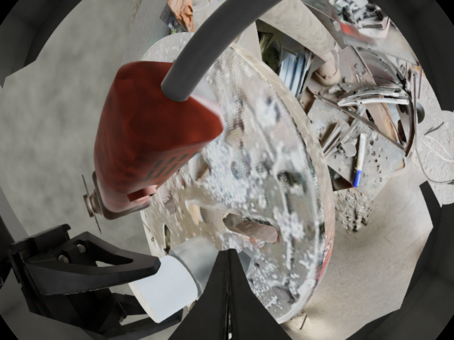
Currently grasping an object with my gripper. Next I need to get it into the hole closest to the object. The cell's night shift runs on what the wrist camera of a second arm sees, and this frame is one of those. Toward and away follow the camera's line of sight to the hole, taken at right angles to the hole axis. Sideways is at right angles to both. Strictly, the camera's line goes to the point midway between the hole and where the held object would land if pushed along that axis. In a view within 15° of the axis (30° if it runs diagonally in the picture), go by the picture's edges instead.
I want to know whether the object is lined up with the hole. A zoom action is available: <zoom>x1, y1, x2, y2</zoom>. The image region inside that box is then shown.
<zoom>130, 220, 240, 330</zoom>
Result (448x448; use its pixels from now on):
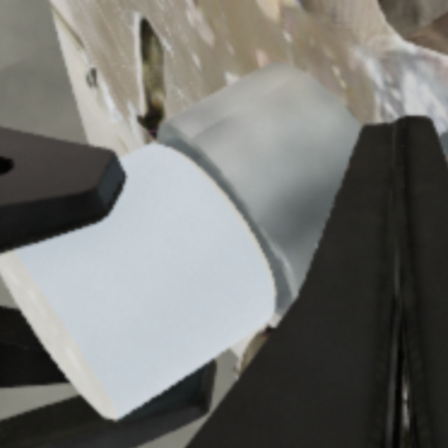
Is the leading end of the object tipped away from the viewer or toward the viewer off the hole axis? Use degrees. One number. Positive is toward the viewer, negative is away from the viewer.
-8
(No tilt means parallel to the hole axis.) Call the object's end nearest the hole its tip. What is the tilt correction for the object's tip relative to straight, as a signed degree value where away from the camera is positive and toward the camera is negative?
-8°
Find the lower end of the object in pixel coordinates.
(209, 231)
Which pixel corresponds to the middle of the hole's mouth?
(223, 225)
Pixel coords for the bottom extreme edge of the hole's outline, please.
(286, 310)
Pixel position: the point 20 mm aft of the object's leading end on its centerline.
(107, 290)
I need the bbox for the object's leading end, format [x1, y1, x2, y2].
[147, 139, 282, 316]
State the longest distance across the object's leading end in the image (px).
211 px
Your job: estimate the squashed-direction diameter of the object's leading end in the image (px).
71 px
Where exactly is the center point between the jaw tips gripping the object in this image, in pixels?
(160, 290)
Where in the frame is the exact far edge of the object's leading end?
(182, 247)
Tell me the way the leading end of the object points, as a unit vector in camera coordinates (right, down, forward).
[0.65, -0.19, 0.73]
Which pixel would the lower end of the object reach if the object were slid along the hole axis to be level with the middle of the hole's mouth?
(223, 222)
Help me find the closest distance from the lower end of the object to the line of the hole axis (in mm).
1 mm
